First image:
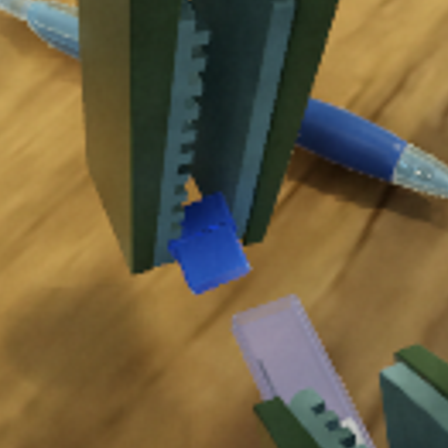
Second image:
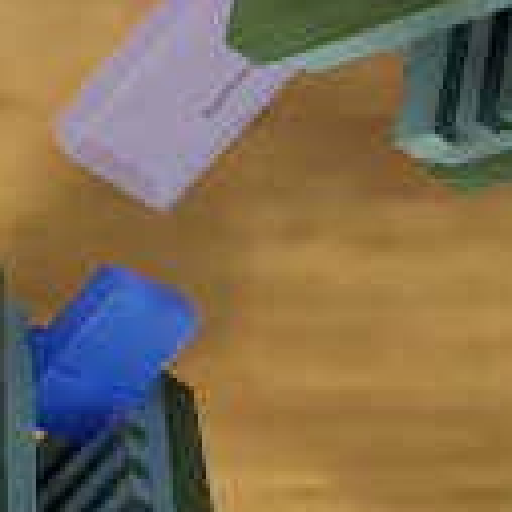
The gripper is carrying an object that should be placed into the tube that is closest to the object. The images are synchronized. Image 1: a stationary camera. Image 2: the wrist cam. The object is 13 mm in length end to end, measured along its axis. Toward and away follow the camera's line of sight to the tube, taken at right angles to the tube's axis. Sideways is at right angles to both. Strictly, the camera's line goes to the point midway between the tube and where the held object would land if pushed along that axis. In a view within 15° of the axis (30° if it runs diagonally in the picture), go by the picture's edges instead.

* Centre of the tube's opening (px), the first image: (263, 312)
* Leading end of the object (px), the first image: (220, 280)
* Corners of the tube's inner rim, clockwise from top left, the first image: (234, 315), (292, 295), (291, 308), (234, 328)
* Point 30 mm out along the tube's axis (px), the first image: (194, 171)
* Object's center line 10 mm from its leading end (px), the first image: (196, 224)
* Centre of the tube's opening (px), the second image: (108, 164)
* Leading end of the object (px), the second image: (152, 290)
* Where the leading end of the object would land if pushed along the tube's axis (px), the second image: (180, 260)
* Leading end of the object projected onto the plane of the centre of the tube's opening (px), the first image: (229, 298)

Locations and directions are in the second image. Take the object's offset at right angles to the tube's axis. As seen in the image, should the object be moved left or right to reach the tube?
Left

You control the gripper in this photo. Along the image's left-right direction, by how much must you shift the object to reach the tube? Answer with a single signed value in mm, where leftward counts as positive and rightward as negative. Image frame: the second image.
+9 mm

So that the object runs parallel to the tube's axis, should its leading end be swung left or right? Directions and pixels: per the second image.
Right

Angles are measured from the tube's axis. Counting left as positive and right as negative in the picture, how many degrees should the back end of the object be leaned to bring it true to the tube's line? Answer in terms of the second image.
3.0°

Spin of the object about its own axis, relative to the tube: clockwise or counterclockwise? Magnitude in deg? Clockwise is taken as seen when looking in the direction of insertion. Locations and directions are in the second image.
Clockwise, 13.2°

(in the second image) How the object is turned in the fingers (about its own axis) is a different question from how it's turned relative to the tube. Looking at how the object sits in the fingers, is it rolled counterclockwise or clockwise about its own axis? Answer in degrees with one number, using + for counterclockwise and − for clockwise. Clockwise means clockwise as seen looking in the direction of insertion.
-21.0

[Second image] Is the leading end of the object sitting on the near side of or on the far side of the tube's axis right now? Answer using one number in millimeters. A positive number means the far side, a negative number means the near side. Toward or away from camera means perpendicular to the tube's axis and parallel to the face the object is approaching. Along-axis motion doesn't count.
-3

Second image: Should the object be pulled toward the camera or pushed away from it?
pushed

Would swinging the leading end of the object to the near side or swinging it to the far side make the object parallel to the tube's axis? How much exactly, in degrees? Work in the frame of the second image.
Near side, 5.2°

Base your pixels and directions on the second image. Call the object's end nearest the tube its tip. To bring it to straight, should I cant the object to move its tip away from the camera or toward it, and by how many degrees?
Tip toward the camera, 5.2°
